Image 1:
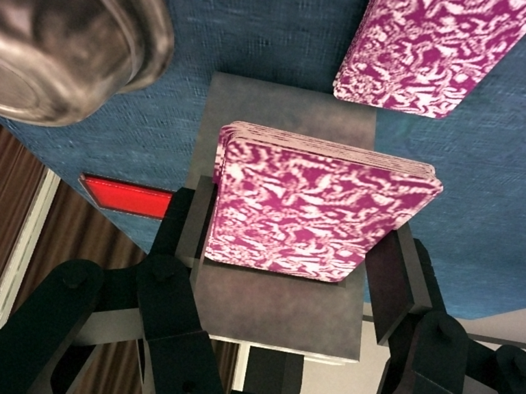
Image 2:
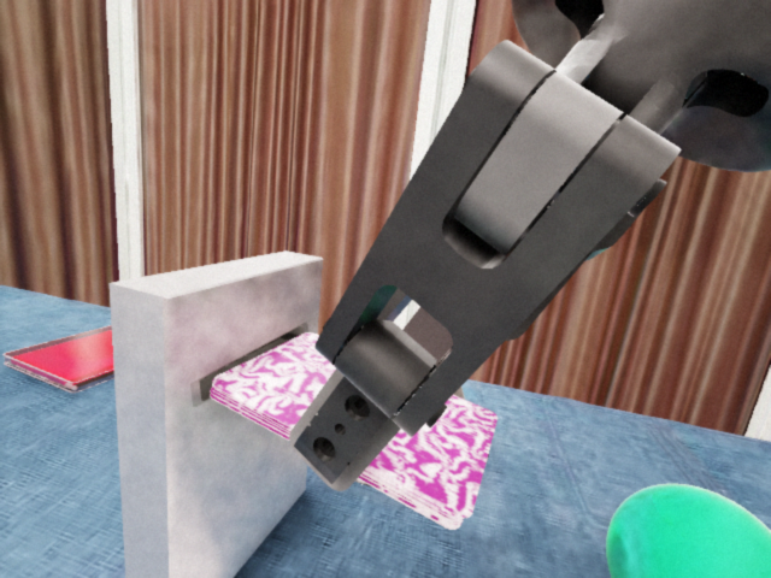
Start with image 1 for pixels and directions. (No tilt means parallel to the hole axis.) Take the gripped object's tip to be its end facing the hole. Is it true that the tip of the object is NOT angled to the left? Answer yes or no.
no
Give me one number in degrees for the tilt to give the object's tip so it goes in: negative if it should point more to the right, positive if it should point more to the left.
-4°
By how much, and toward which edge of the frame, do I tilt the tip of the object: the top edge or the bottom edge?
8° toward the top edge
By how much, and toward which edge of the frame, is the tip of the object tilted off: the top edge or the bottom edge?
8° toward the bottom edge
